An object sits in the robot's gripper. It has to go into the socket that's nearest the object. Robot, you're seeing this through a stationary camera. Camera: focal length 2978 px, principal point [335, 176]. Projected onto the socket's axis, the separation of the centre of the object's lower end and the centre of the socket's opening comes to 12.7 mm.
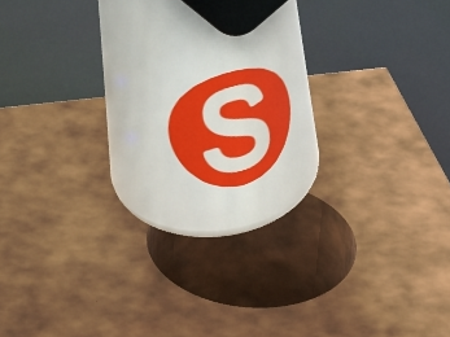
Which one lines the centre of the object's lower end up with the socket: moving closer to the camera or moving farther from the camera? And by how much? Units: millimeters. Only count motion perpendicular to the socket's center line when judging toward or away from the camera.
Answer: 0 mm

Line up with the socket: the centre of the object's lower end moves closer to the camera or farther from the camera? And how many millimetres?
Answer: 0 mm

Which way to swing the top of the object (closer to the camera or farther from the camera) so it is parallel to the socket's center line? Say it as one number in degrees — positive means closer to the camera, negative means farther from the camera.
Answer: -4

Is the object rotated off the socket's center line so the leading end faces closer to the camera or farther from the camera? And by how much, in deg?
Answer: 4° farther
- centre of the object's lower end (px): [216, 177]
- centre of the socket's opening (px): [251, 242]
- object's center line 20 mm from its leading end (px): [205, 79]
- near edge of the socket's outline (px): [247, 307]
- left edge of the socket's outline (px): [146, 234]
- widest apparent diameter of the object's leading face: 201 px
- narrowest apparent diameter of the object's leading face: 127 px
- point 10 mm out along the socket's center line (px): [255, 193]
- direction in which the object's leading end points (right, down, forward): [0.06, 0.77, 0.64]
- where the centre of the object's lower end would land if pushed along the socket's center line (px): [212, 239]
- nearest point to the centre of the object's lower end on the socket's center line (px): [256, 179]
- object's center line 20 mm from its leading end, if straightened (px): [223, 74]
